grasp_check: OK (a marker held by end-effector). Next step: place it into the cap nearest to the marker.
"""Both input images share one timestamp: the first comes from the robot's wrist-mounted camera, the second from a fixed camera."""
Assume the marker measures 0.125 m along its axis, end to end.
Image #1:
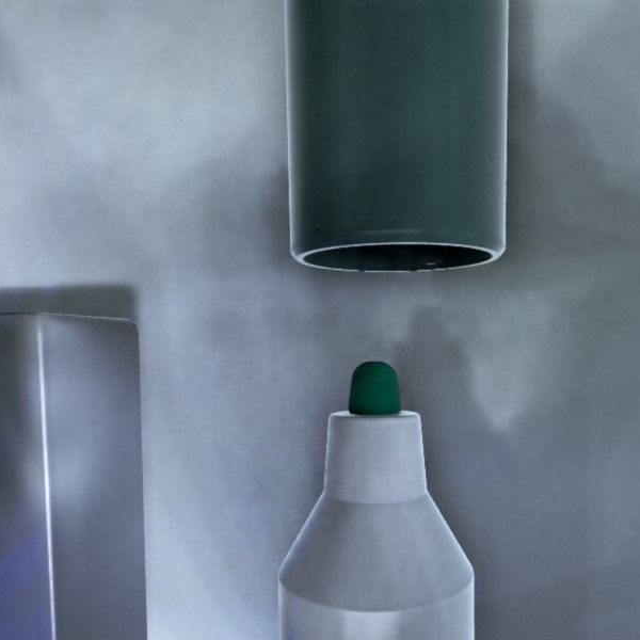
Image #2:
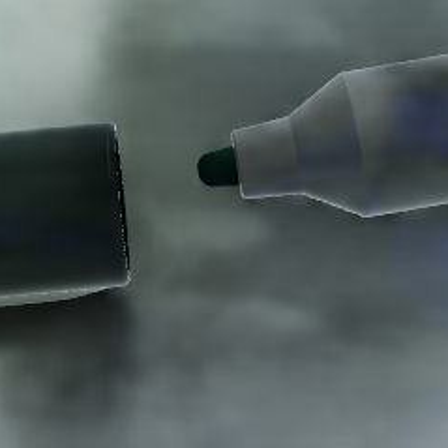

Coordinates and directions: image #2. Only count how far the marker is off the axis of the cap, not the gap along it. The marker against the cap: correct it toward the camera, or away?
away
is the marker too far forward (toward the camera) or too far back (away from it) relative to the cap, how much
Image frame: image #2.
too far forward, 3 mm
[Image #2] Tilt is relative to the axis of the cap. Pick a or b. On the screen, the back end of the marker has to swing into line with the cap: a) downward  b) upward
a
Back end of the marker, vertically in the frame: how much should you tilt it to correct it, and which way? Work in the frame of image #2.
4°, down
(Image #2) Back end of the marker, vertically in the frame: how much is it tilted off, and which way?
4°, up
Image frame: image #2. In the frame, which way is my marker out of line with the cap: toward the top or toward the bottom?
top
